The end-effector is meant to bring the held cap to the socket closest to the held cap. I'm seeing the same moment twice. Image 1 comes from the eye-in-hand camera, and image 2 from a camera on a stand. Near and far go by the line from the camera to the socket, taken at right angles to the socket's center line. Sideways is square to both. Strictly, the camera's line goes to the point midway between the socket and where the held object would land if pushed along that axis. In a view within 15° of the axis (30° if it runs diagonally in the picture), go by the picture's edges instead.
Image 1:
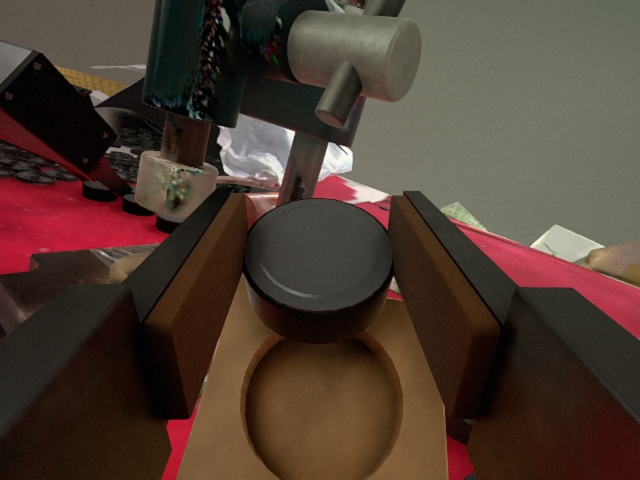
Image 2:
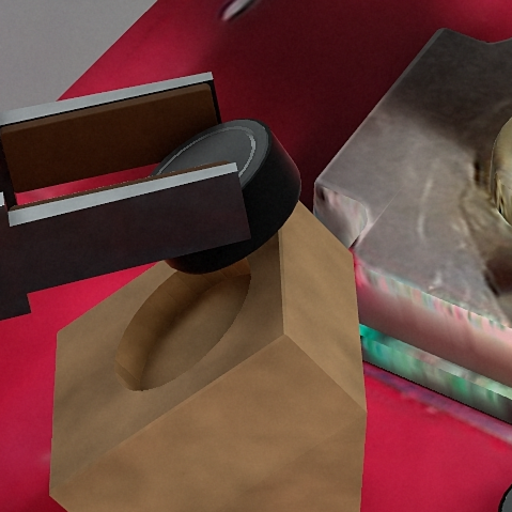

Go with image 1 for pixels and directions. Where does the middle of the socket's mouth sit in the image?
(322, 393)
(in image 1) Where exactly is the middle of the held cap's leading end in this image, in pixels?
(317, 283)
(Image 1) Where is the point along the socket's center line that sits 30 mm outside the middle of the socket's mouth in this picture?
(329, 356)
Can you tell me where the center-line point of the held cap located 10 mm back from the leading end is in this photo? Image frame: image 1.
(318, 258)
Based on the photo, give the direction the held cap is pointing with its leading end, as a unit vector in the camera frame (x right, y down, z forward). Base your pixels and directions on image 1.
[-0.02, 0.68, 0.74]
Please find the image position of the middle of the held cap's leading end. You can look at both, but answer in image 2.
(235, 219)
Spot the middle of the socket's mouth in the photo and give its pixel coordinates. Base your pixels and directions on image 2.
(181, 319)
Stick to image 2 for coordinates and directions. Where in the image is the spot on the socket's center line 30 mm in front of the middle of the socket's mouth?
(90, 233)
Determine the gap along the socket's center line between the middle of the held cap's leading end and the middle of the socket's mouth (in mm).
10
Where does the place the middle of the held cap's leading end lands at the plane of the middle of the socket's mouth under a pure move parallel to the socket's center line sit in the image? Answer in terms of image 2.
(265, 249)
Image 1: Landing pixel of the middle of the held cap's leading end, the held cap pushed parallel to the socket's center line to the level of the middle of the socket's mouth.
(316, 300)
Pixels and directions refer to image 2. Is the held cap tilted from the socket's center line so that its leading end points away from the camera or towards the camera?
away
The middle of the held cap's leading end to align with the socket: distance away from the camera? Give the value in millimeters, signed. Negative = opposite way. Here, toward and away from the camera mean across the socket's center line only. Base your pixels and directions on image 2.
5
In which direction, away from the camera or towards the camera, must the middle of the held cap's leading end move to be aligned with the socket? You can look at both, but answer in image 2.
away
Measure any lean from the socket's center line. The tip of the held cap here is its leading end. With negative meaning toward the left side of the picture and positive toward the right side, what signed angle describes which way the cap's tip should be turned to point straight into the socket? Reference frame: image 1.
-2°
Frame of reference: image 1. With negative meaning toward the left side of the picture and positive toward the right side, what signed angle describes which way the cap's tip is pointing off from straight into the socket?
+2°
